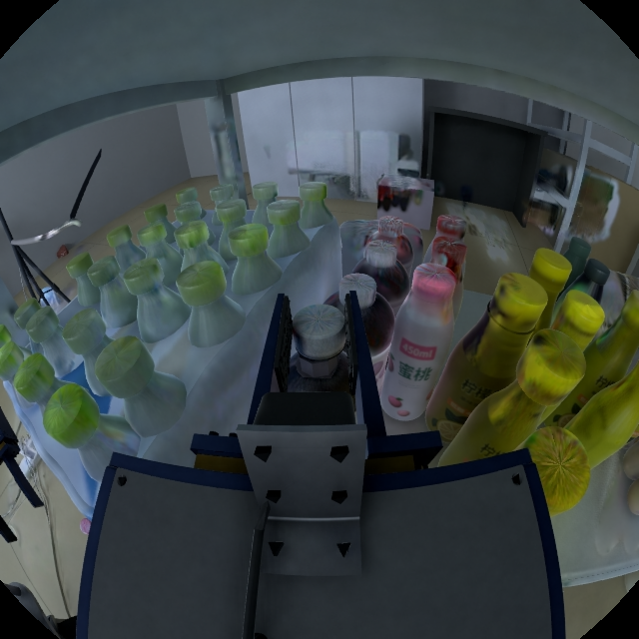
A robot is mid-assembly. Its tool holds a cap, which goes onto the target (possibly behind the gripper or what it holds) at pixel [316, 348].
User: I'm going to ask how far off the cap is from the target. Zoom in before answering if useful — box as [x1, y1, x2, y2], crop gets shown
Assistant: [290, 310, 390, 410]
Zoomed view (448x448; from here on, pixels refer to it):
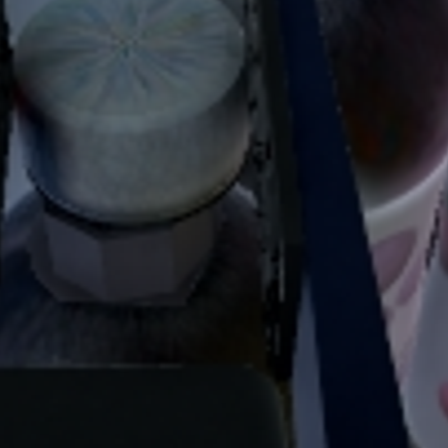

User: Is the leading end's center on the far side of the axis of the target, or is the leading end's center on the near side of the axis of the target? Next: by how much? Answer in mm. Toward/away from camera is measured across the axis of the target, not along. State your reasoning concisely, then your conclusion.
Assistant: Leading end at [136, 142], target at [121, 173]
Gap along the axis ≈ 11.5 mm
Pushed straight on, it lands at [141, 195]
Its miss has a component of 24.5 px to the near side
Scale that way ≈ 5.05 px/mm
Offset = 24.5 / 5.05 = 4.9 mm
Final answer: near side, 4.9 mm

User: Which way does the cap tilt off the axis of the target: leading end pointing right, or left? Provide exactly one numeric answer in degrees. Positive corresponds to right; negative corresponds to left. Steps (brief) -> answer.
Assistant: Leading end at [136, 142]
10 mm back along its center line: [131, 90]
If it were straight, that would be at [131, 90]
The difference has a component of 0.4 px left
At about 7.44 px/mm, that's 0.4 / 7.44 = 0.1 mm
Its tail end leans asin(0.1 / 10) = 1° that way, so its leading end points right
Final answer: 1

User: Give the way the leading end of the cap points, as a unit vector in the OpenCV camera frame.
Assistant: [0.07, 0.74, 0.67]
